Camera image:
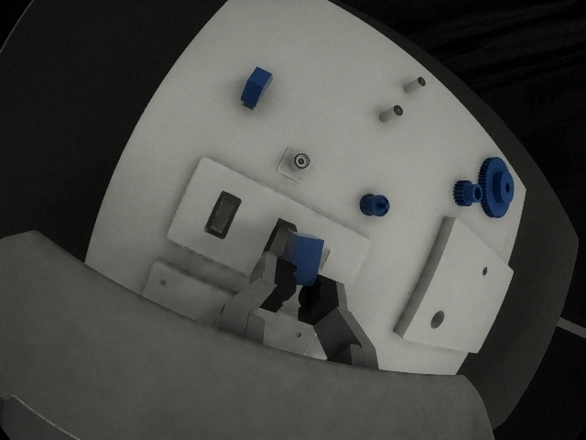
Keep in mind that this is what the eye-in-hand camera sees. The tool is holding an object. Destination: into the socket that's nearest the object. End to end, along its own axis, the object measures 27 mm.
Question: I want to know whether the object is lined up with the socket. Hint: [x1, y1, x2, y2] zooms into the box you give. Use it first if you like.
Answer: [240, 200, 340, 300]
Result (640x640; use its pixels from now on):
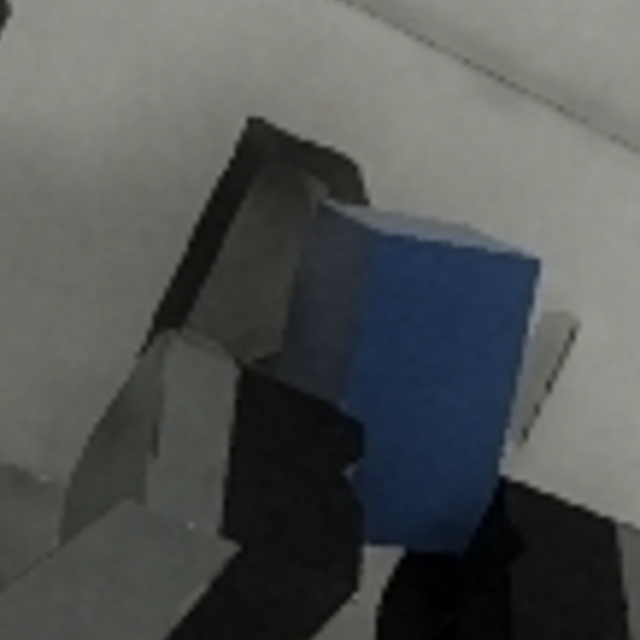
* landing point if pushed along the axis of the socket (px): (304, 298)

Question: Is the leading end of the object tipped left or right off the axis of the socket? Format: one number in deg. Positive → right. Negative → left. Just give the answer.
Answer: -1
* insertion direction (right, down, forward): [-0.23, -0.08, 0.97]
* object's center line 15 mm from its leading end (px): (382, 361)

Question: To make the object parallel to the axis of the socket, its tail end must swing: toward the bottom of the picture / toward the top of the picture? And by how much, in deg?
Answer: 0°
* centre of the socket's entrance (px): (269, 271)
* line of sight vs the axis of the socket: 15°

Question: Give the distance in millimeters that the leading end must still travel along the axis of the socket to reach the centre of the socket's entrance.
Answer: Unclear from nearly end-on: probably 8 to 23 mm. A side view would help.
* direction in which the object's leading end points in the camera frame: [-0.25, -0.08, 0.97]
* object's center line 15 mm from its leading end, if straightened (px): (379, 362)
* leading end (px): (333, 322)

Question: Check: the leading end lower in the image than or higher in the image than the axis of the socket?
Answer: lower
